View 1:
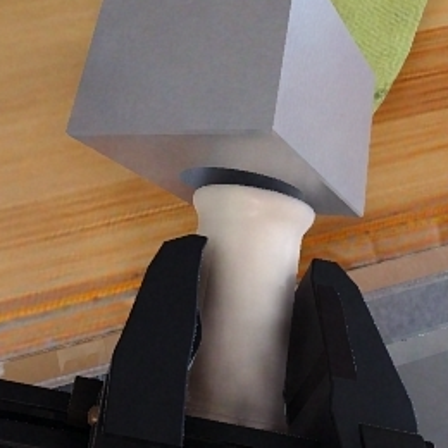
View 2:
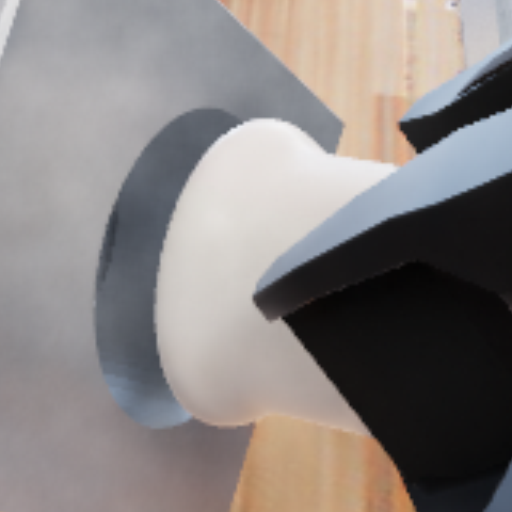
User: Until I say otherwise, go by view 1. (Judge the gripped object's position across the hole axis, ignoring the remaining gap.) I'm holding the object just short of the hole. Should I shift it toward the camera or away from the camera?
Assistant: I should shift it toward the camera.

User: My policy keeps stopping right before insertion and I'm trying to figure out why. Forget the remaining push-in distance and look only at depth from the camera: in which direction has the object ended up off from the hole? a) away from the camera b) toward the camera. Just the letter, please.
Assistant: a

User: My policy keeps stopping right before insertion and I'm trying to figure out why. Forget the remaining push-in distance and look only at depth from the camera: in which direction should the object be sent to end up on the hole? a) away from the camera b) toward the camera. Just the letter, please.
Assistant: b

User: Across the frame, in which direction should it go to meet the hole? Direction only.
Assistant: left
